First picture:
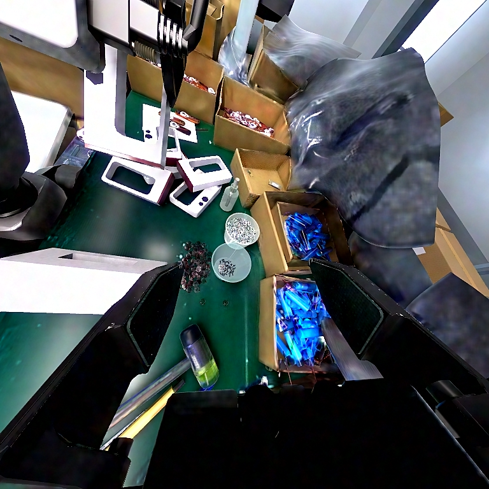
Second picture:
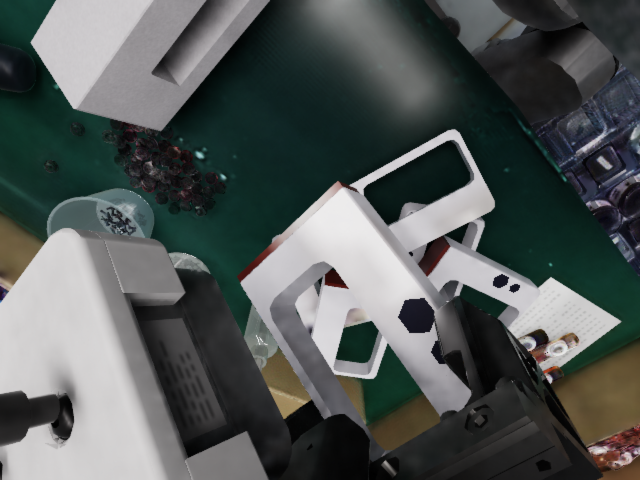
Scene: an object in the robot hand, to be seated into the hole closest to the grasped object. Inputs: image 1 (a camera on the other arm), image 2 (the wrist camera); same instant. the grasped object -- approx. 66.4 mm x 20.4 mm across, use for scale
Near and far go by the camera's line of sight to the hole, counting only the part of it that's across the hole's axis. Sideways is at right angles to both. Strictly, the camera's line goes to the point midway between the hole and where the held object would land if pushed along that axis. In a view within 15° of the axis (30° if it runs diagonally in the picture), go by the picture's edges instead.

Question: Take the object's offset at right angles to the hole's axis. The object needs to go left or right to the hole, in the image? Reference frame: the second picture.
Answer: Right

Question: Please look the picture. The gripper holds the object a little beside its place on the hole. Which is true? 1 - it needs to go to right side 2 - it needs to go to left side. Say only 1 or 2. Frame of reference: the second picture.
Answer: 1

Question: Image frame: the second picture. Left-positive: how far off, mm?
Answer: 23 mm

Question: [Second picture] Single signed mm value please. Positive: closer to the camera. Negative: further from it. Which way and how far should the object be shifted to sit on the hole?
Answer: -8

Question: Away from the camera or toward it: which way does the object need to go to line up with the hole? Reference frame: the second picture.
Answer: away

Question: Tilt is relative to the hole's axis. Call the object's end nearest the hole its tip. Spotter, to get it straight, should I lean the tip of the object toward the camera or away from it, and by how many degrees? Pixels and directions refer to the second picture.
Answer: Toward the camera, 9.2°

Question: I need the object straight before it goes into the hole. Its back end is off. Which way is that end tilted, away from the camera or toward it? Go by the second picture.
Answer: Toward the camera.
